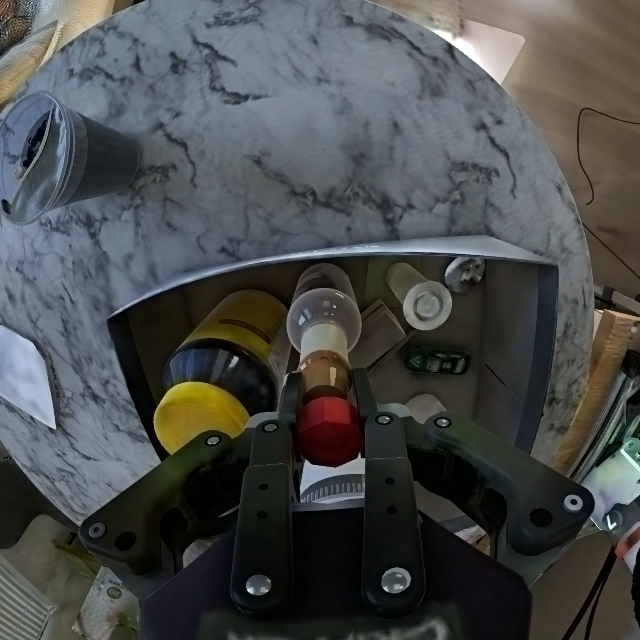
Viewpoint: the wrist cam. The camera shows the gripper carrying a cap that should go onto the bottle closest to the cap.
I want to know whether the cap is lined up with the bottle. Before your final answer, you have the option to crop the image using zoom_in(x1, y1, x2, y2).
zoom_in(260, 360, 380, 480)
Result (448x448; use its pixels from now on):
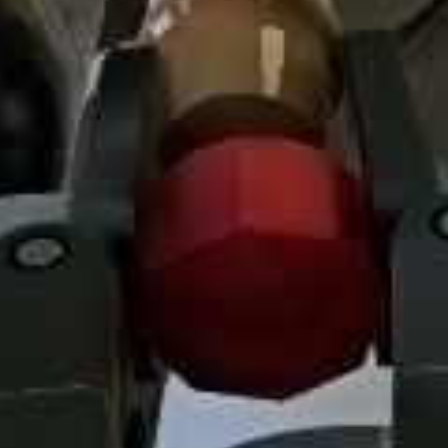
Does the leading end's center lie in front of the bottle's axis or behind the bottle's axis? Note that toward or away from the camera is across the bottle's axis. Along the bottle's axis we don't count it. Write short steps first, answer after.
Leading end at (258, 226), bottle at (239, 162)
Gap along the axis ≈ 8.1 mm
Pushed straight on, it lands at (257, 180)
Its miss has a component of 18.4 px away from the viewer
Scale that way ≈ 7.33 px/mm
Offset = 18.4 / 7.33 = 2.5 mm
Final answer: behind
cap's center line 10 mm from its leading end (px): (259, 290)
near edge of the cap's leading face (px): (258, 134)
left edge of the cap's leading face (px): (144, 227)
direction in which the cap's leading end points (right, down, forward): [0.01, -0.37, 0.93]
